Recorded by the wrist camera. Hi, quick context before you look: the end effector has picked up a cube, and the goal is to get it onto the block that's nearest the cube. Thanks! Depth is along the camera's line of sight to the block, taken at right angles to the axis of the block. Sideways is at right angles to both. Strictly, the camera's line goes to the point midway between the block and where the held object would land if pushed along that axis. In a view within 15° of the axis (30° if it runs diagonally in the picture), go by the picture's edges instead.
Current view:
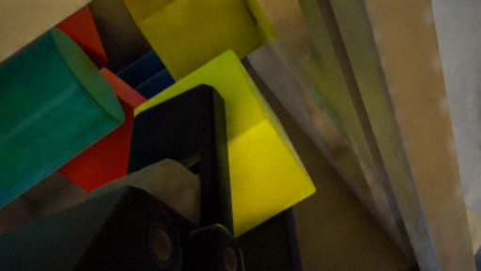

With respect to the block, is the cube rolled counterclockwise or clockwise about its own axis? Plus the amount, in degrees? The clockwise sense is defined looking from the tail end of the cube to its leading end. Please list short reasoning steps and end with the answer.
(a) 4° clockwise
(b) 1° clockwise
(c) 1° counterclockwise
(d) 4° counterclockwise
Across its leading end, its midline runs from (163, 142) to (256, 85)
Matched to the block, that would run from (162, 140) to (257, 87)
So it's rolled about 4° counterclockwise
Answer: d
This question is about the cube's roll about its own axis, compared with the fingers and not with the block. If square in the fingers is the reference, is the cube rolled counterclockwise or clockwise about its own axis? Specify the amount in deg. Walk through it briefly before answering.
Across its leading end, its midline runs from (163, 142) to (256, 85)
Square in the fingers, that would run from (164, 142) to (255, 84)
So it's rolled about 1° clockwise
Answer: 1° clockwise
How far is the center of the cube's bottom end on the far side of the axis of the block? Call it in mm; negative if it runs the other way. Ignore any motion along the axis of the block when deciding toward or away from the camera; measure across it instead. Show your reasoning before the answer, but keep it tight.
Leading end at (209, 114), block at (205, 35)
Gap along the axis ≈ 21.1 mm
Pushed straight on, it lands at (186, 76)
Its miss has a component of 23.3 px farther from the camera
Scale that way ≈ 2.88 px/mm
Offset = 23.3 / 2.88 = 8.1 mm
Answer: 8.1
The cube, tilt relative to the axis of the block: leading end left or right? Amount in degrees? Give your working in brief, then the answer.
Leading end at (209, 114)
20 mm back along its center line: (228, 164)
If it were straight, that would be at (236, 159)
The difference has a component of 9.4 px left
At about 4.12 px/mm, that's 9.4 / 4.12 = 2.3 mm
Its tail end leans asin(2.3 / 20) = 7° that way, so its leading end points right
Answer: 7° right
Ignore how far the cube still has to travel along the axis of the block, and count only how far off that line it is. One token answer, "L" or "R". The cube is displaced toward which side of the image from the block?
L
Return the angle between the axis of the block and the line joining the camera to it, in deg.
32
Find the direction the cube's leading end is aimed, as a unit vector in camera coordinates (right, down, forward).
[-0.27, -0.64, 0.72]
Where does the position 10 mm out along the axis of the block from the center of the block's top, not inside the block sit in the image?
(216, 51)
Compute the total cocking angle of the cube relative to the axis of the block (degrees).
7
